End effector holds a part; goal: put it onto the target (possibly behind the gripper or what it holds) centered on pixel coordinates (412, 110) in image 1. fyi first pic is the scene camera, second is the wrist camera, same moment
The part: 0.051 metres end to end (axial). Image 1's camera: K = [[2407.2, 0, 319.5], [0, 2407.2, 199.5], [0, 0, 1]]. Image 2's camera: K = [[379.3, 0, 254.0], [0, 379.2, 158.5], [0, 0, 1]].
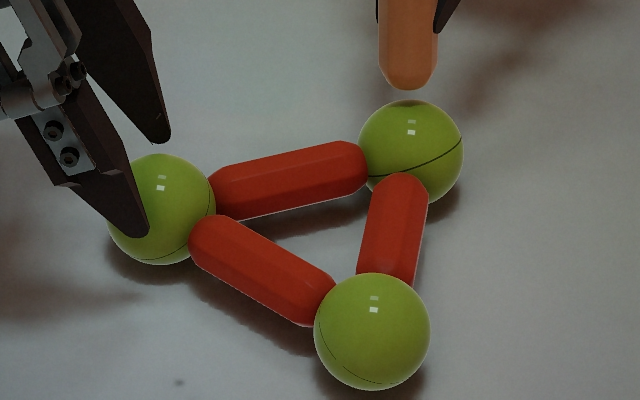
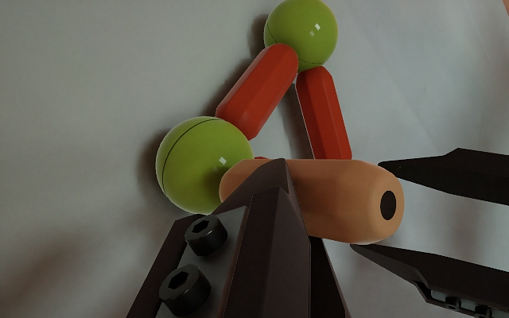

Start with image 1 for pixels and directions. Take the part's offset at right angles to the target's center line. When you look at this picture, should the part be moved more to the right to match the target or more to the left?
right
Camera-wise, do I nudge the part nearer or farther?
nearer
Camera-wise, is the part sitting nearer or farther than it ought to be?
farther
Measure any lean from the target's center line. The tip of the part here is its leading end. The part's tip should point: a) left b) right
a
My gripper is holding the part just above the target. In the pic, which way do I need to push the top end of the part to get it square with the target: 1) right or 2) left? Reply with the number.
1
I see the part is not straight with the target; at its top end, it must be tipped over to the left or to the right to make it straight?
It must be tipped to the right.
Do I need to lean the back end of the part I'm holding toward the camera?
Yes.
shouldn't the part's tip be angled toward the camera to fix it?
no
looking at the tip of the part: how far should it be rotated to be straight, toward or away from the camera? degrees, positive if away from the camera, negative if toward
+6°
